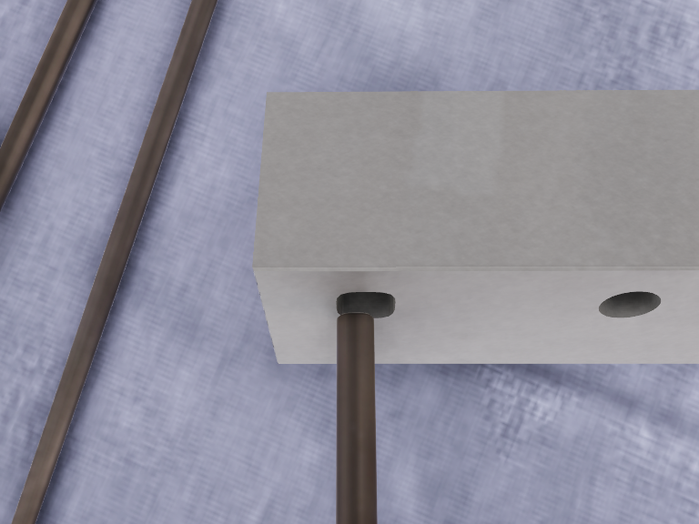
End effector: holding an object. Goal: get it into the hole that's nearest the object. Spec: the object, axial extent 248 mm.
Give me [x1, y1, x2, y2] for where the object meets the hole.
[210, 250, 430, 470]
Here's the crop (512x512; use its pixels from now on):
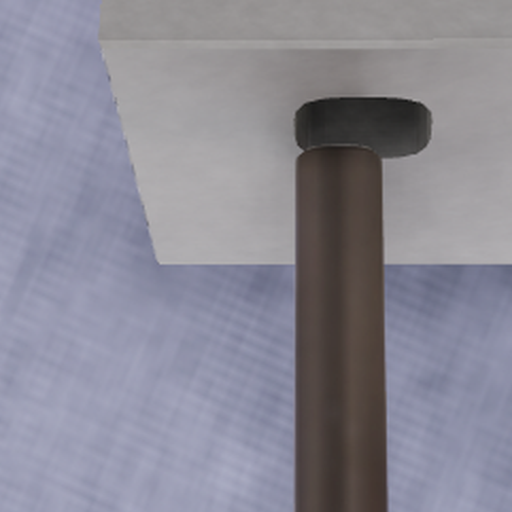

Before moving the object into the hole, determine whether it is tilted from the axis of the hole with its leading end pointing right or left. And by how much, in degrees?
0°

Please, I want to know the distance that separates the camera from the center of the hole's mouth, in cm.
12.2 cm

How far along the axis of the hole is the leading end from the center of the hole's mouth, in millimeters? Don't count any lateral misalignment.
1 mm

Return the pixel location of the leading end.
[338, 157]

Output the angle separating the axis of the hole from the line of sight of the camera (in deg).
64°

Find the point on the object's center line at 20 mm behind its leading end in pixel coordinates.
[340, 433]

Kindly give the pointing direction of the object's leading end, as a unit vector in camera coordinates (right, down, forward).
[0.00, -0.90, 0.43]

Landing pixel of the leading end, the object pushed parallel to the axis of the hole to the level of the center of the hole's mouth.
[338, 140]

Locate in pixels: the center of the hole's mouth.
[363, 129]

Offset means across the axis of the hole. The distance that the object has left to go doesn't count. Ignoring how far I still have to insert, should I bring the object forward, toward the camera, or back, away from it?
I should bring it forward.

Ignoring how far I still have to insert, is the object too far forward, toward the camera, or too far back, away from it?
It's too far back.

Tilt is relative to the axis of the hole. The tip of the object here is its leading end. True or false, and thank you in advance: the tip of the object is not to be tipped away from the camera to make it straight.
False
